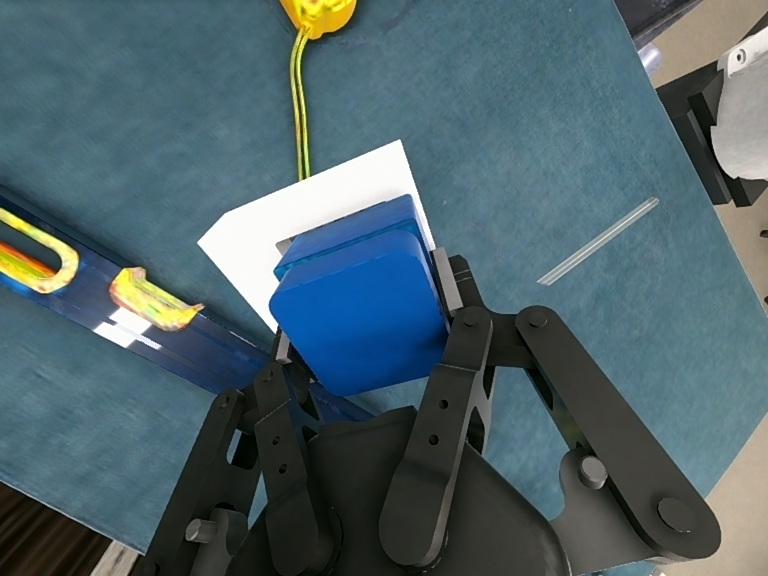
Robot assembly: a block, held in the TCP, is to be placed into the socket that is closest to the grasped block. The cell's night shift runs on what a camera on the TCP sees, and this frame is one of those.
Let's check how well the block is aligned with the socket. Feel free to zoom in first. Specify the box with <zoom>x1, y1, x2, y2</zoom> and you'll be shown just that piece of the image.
<zoom>170, 100, 510, 440</zoom>
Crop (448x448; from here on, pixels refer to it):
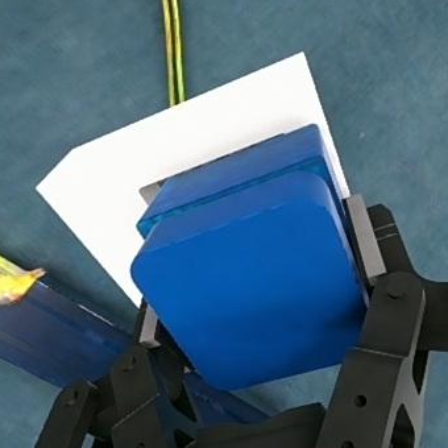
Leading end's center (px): [269, 222]
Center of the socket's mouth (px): [243, 225]
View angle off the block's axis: 28.5°
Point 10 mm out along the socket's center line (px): [241, 239]
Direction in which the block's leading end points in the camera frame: [0.03, -0.53, 0.85]
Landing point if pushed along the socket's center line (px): [269, 215]
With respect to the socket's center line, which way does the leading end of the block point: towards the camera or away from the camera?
Away
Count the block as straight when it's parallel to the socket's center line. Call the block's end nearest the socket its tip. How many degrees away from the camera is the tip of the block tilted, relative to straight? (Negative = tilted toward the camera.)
4.9°
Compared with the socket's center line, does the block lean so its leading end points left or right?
Right
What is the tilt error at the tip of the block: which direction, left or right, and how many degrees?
Right, 3.3°
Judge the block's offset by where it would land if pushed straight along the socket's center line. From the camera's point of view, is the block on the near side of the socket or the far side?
The near side.
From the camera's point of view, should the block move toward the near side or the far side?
Toward the far side.
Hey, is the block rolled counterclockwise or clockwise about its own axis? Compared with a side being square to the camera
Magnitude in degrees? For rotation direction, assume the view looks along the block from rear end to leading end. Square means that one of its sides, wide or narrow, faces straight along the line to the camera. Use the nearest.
Counterclockwise, 28.5°
